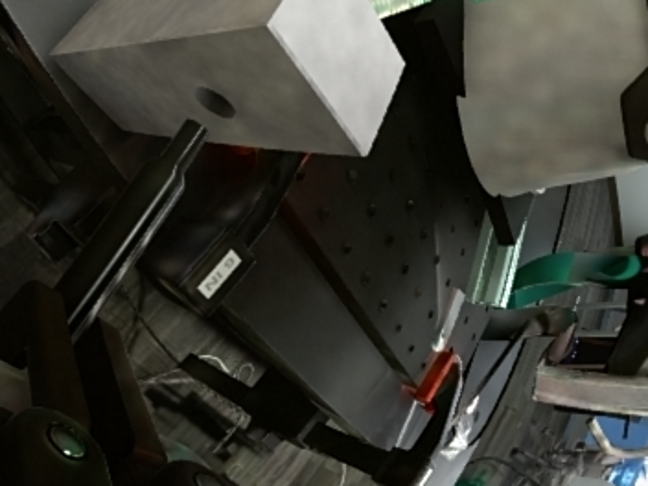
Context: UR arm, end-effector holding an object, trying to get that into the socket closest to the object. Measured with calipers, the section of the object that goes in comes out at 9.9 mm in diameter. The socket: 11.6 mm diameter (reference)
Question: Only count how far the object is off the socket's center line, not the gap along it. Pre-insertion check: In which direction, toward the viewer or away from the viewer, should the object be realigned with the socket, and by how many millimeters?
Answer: Away from the viewer, 8.6 mm

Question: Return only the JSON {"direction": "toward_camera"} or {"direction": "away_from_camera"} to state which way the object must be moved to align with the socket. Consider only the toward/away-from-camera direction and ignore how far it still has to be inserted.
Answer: {"direction": "away_from_camera"}

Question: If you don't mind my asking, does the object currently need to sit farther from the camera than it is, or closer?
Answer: farther
